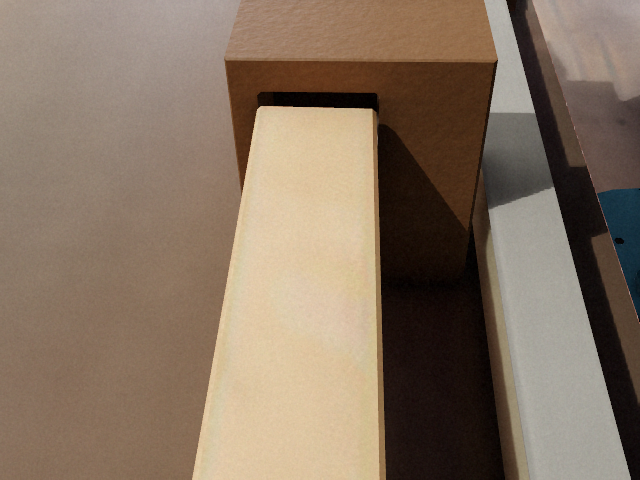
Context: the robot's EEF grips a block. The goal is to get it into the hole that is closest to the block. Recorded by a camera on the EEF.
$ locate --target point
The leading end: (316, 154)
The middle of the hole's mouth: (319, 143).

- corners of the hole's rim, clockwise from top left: (256, 91), (379, 92), (375, 189), (265, 187)
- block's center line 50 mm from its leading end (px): (308, 278)
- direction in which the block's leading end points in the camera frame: [0.04, -0.70, 0.71]
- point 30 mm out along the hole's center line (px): (313, 209)
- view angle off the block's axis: 38°
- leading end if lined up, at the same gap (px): (318, 148)
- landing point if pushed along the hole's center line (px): (317, 148)
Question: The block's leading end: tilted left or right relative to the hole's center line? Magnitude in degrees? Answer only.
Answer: left, 1°
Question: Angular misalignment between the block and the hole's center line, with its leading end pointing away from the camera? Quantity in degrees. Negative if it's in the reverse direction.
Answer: -1
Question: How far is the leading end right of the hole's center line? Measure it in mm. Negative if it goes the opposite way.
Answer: -0.5
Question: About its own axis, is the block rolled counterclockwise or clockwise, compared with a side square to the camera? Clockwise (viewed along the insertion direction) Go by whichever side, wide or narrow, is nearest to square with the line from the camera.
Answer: counterclockwise
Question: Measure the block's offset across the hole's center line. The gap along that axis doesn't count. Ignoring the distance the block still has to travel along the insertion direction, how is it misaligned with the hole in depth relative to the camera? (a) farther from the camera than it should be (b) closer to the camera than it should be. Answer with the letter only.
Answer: a
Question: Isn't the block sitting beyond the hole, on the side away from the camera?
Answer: Yes
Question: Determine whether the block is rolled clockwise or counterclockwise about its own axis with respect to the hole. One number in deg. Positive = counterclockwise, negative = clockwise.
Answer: -1
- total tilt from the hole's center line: 1°
